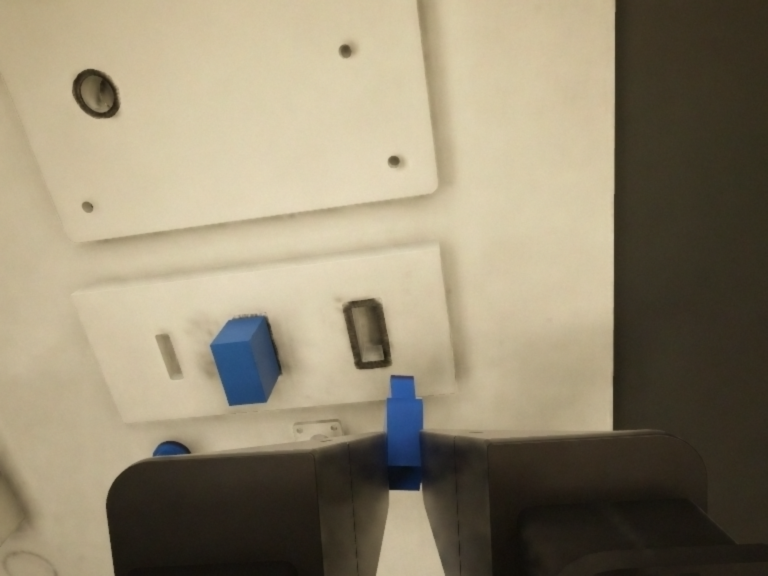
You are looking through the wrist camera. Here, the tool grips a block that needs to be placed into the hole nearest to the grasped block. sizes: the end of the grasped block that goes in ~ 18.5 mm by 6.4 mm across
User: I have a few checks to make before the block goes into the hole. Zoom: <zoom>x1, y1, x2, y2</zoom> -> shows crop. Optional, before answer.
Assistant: <zoom>290, 260, 540, 510</zoom>
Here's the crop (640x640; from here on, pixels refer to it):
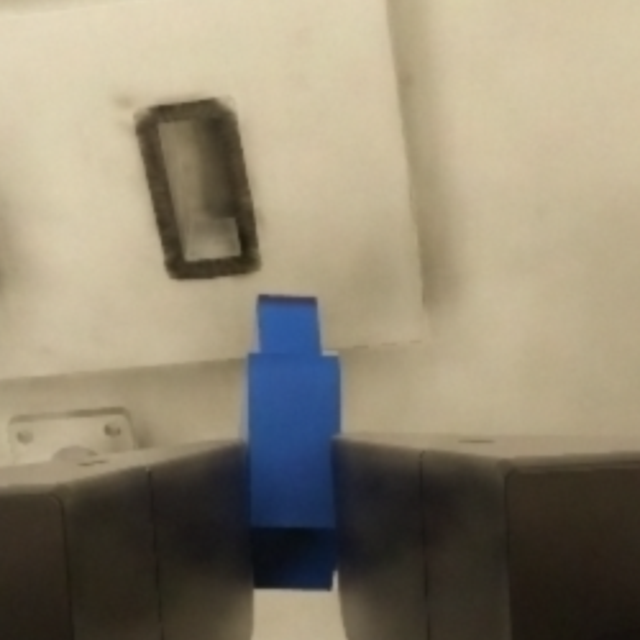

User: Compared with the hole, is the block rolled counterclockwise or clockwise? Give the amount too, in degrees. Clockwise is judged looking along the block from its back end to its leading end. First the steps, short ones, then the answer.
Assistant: Across its leading end, its midline runs from (250, 354) to (307, 356)
Matched to the hole, that would run from (250, 359) to (307, 351)
So it's rolled about 14° clockwise
Answer: 14 deg clockwise

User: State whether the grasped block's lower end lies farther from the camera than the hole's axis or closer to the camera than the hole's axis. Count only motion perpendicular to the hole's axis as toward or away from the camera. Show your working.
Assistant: Leading end at (279, 355), hole at (199, 192)
Gap along the axis ≈ 17.0 mm
Pushed straight in, it lands at (285, 274)
Its miss has a component of 69.4 px farther from the camera
Scale that way ≈ 7.14 px/mm
Offset = 69.4 / 7.14 = 9.7 mm
Answer: farther

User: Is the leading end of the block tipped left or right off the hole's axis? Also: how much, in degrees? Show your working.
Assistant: Leading end at (279, 355)
20 mm back along its center line: (288, 503)
If it were straight, that would be at (269, 473)
The difference has a component of 23.3 px right
At about 10.08 px/mm, that's 23.3 / 10.08 = 2.3 mm
Its back end leans asin(2.3 / 20) = 7° that way, so its leading end points left
Answer: 7 deg left

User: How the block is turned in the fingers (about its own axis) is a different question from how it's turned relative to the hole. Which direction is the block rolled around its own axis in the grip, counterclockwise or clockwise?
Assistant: clockwise

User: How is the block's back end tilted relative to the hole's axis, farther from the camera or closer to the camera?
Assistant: farther

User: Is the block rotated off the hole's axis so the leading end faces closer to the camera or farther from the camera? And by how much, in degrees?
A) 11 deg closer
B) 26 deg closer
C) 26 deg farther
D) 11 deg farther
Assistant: A

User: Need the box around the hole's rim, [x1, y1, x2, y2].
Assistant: [154, 116, 243, 264]

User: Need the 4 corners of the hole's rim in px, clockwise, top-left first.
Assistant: (154, 123), (217, 116), (243, 258), (183, 264)

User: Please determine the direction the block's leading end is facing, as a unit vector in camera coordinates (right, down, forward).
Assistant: [-0.02, -0.57, 0.82]

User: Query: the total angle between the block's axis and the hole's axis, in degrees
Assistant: 13
